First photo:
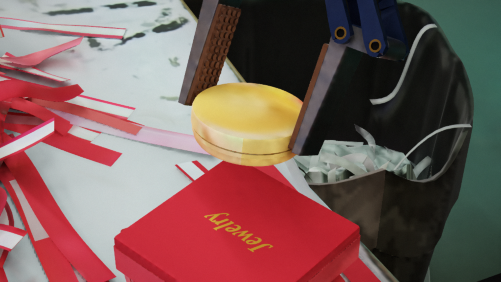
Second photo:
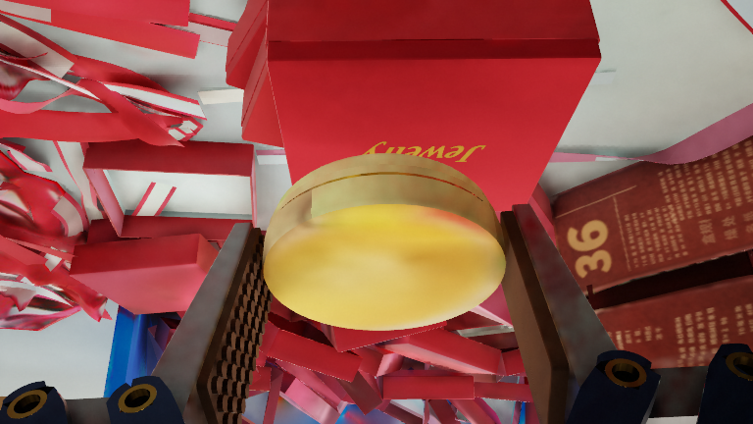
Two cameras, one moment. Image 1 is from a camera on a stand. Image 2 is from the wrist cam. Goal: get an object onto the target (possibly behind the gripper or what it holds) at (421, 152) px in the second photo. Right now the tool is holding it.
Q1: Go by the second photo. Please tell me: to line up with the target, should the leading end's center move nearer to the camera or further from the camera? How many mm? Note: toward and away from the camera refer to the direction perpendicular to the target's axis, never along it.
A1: Further, 26 mm
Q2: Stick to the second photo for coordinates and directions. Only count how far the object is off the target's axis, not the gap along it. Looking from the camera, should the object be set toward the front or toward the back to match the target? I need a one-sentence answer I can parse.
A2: It should be set toward the back.
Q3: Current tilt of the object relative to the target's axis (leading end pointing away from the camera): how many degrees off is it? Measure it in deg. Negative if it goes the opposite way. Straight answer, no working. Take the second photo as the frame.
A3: 10
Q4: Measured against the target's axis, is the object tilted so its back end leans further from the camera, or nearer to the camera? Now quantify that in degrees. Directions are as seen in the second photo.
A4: Nearer, 10°
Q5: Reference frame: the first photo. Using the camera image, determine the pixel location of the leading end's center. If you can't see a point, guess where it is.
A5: (248, 138)
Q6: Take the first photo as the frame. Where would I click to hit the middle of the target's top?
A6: (237, 231)
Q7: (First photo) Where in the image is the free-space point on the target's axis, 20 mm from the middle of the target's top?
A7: (237, 201)
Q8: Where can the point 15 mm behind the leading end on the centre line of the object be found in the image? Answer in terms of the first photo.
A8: (251, 112)
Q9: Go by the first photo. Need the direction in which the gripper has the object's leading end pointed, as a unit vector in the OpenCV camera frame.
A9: [-0.10, 0.86, 0.50]
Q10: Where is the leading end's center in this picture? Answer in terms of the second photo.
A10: (382, 222)
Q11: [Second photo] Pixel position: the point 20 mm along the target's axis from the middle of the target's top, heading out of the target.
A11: (425, 206)
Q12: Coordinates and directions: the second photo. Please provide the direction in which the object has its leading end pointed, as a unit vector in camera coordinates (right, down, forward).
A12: [-0.02, -0.80, 0.60]
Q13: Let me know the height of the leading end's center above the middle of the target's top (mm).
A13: 38 mm
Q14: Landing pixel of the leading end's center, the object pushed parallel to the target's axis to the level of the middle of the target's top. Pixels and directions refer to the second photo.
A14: (378, 106)
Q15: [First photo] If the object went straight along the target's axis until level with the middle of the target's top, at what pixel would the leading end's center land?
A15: (248, 194)
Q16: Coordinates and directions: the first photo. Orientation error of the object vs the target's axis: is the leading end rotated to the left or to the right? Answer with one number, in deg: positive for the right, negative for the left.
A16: -6
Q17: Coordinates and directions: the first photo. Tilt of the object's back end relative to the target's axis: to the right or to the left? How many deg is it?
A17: Right, 6°
